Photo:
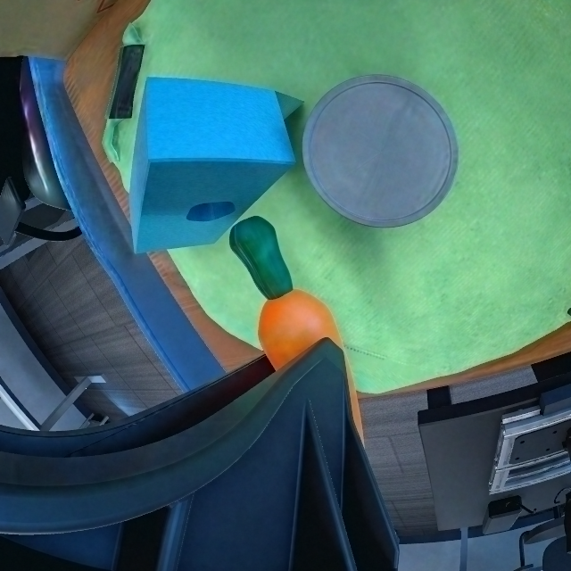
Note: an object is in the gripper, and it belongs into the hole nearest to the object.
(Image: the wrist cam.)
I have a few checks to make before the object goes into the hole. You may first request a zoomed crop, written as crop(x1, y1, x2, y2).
crop(120, 120, 380, 380)
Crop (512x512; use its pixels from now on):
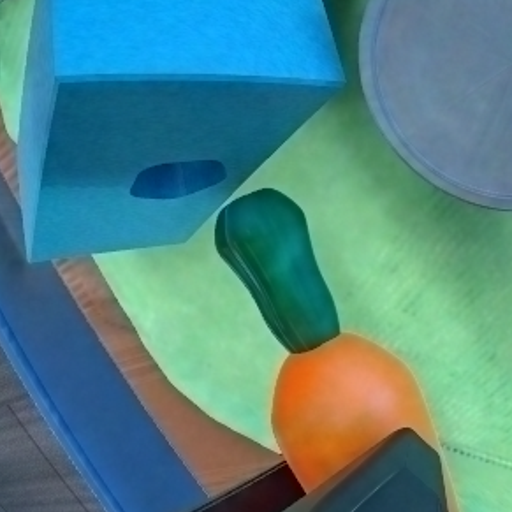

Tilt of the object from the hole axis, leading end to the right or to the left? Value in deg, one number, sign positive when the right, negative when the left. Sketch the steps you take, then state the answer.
Leading end at (243, 197)
50 mm back along its center line: (356, 436)
If it were straight, that would be at (305, 466)
The difference has a component of 61.7 px to the right
At about 5.39 px/mm, that's 61.7 / 5.39 = 11.4 mm
Its tail end leans asin(11.4 / 50) = 13° that way, so its leading end points to the left
Answer: -13

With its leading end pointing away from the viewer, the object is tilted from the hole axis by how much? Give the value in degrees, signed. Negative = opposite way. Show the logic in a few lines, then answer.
If it were straight, the object would be seen about 72° from end-on
It's seen about 82° from end-on
Its tail end leans 82 - 72 = 10° away from the viewer, so its leading end points toward the viewer
Answer: -10

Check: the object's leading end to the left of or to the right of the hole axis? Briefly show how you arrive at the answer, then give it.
Leading end at (243, 197), hole at (177, 180)
Gap along the axis ≈ 5.7 mm
Pushed straight in, it lands at (238, 168)
Its miss has a component of 61.4 px to the right
Scale that way ≈ 5.39 px/mm
Offset = 61.4 / 5.39 = 11.4 mm
Answer: Right

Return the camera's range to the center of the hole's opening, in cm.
10.9 cm

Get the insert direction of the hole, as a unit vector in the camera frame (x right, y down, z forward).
[-0.23, -0.97, 0.07]

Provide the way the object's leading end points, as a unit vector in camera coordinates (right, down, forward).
[-0.42, -0.90, -0.12]

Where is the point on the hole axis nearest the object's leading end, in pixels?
(182, 208)
